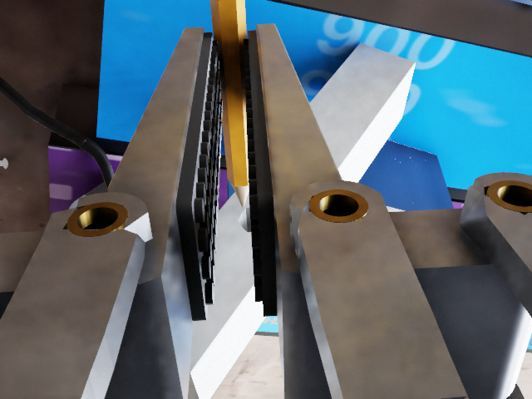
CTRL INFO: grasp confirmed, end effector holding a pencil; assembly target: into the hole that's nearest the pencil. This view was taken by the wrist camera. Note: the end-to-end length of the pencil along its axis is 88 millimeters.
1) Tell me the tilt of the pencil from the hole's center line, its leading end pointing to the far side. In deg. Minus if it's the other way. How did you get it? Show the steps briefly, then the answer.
If it were straight, the pencil would be seen about 37° from end-on
It's seen about 43° from end-on
Its tail end leans 43 - 37 = 6° to the far side, so its leading end points to the near side
So: -6
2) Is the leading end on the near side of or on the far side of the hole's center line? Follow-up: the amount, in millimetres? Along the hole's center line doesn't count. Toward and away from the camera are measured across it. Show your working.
Leading end at (243, 206), hole at (255, 219)
Gap along the axis ≈ 2.1 mm
Pushed straight in, it lands at (243, 210)
Its miss has a component of 9.5 px to the far side
Scale that way ≈ 2.67 px/mm
Offset = 9.5 / 2.67 = 3.6 mm
So: far side, 3.6 mm
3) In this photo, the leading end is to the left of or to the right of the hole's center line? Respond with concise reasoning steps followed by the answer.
Leading end at (243, 206), hole at (255, 219)
Gap along the axis ≈ 2.1 mm
Pushed straight in, it lands at (243, 210)
Its miss has a component of 11.2 px left
Scale that way ≈ 3.28 px/mm
Offset = 11.2 / 3.28 = 3.4 mm
So: left
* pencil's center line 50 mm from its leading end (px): (232, 63)
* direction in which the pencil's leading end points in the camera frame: [0.02, 0.69, 0.72]
